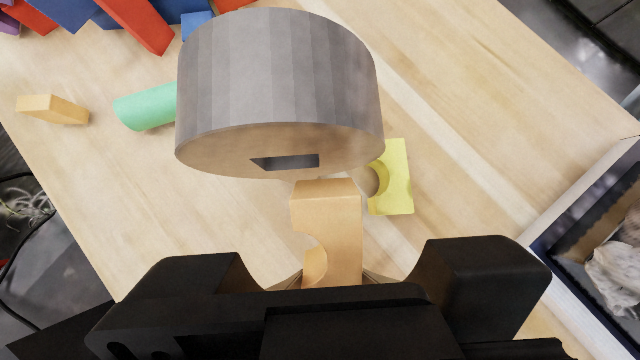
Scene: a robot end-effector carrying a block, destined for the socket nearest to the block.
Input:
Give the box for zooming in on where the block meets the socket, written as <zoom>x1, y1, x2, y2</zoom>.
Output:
<zoom>230, 60, 530, 360</zoom>
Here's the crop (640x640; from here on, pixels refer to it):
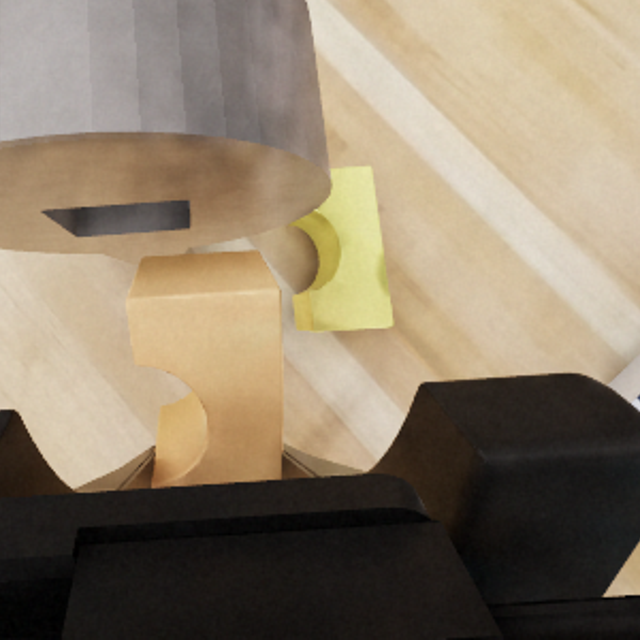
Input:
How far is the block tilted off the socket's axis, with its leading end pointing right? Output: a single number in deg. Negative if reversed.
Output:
-2
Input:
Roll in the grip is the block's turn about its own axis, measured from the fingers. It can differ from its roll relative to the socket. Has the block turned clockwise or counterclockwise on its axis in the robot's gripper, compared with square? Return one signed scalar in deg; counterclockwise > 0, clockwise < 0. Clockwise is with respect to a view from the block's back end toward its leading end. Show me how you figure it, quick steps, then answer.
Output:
Across its leading end, its midline runs from (133, 273) to (270, 264)
Square in the fingers, that would run from (133, 273) to (269, 264)
So it's rolled about 0°
So: 0
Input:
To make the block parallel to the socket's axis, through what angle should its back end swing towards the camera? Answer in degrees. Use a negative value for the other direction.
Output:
27
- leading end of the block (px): (201, 268)
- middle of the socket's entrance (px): (125, 221)
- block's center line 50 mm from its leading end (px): (211, 416)
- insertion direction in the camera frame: [-0.07, -0.99, 0.15]
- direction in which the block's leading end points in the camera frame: [-0.07, -0.94, -0.32]
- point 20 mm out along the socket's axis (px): (129, 287)
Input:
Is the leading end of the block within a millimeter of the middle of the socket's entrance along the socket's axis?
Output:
no
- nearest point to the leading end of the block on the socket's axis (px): (128, 277)
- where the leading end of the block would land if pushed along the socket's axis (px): (196, 209)
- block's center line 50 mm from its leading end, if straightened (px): (216, 457)
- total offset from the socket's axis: 22.7 mm
